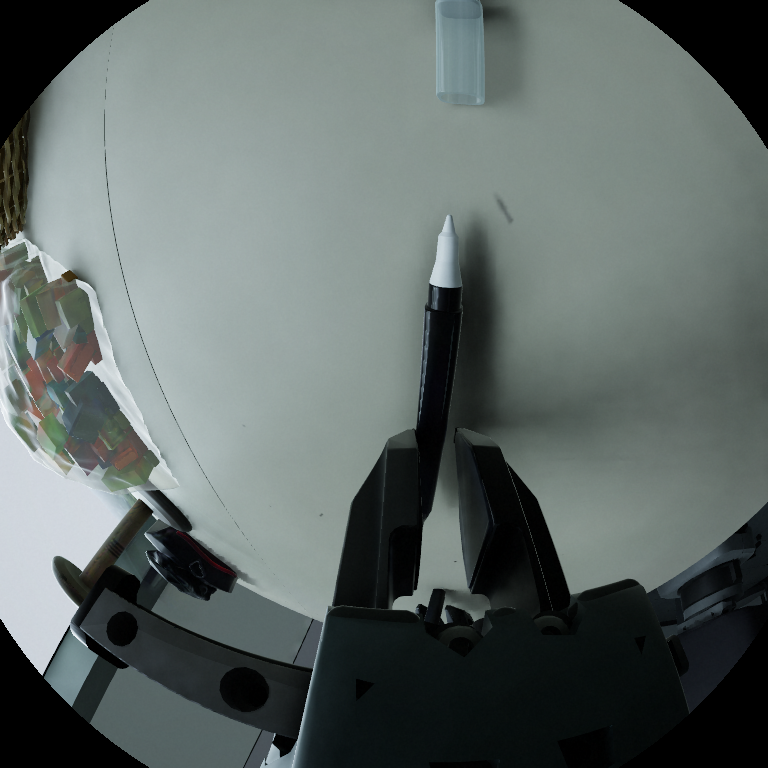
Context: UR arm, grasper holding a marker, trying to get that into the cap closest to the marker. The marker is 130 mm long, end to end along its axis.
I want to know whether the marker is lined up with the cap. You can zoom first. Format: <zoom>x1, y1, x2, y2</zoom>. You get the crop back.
<zoom>280, 0, 620, 340</zoom>
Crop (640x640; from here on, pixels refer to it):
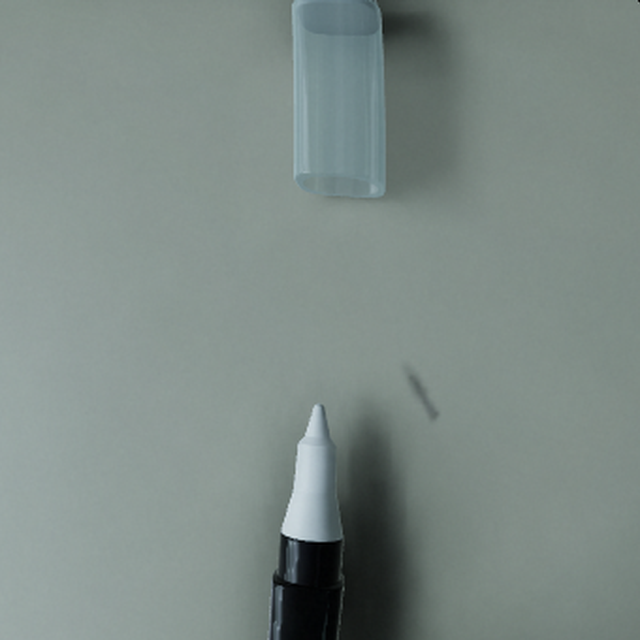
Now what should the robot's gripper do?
Tilt the marker's back end 4 deg away from the camera, pivoting on its leading end. Shift the marker 1.5 mm right. Then slide it straight in.
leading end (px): (319, 402)
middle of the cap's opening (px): (340, 186)
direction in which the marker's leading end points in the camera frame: [0.00, -0.84, -0.55]
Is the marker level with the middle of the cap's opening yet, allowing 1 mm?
no
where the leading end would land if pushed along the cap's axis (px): (327, 184)
